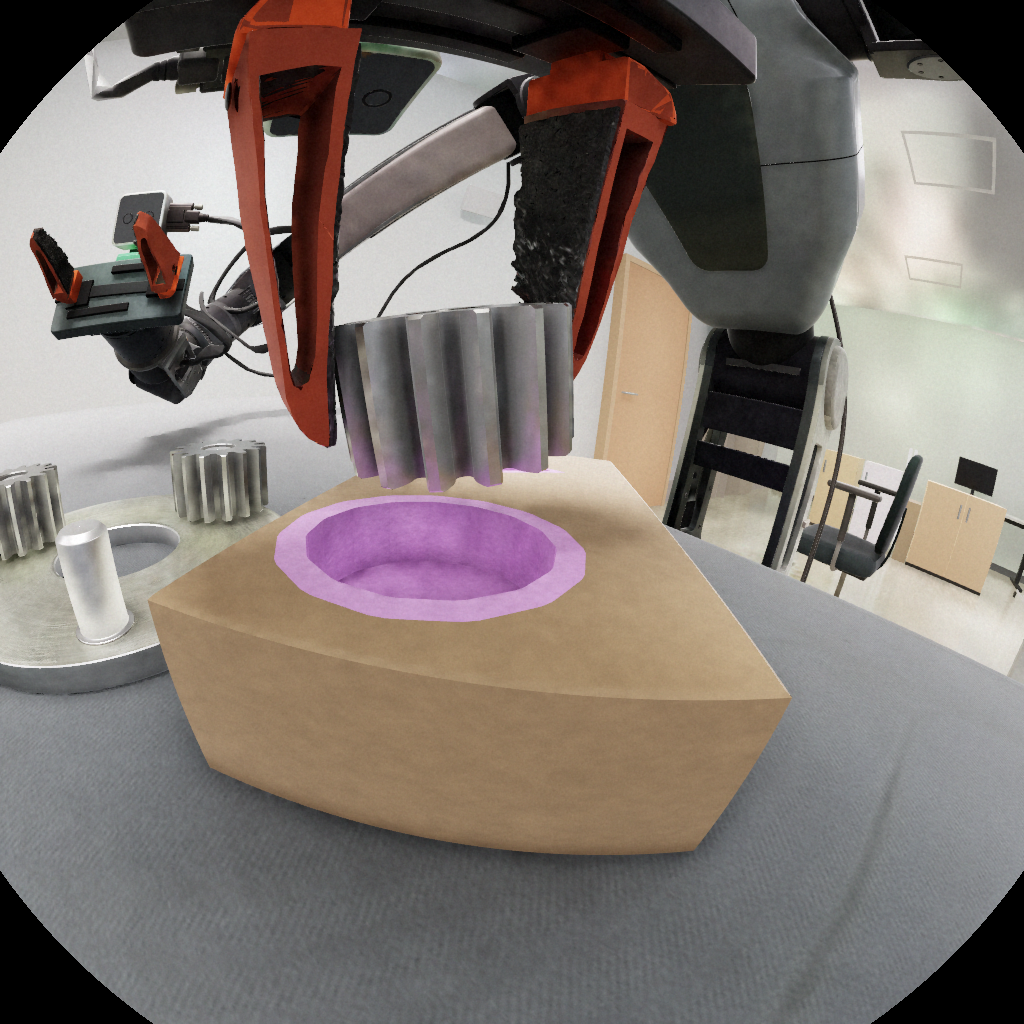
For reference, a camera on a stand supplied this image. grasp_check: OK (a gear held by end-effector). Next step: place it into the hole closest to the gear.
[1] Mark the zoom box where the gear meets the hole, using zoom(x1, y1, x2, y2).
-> zoom(140, 290, 620, 770)
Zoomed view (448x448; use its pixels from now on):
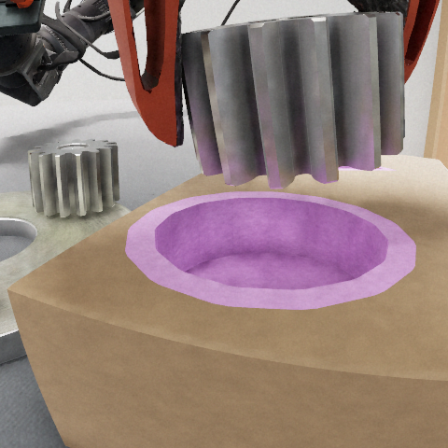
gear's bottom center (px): [300, 144]
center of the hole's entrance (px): [271, 231]
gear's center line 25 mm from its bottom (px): [288, 19]
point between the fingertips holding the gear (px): [291, 119]
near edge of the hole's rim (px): [264, 289]
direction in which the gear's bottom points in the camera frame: [0.06, 0.88, 0.48]
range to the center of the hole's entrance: 7.9 cm
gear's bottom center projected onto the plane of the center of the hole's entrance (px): [294, 220]

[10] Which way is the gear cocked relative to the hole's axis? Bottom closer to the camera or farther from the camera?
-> farther

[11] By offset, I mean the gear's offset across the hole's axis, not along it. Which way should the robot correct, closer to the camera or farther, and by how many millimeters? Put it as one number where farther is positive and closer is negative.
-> -7 mm

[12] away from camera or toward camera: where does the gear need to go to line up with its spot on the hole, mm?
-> toward camera, 7 mm

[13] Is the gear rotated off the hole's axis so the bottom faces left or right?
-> right

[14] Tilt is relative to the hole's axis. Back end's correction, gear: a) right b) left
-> a
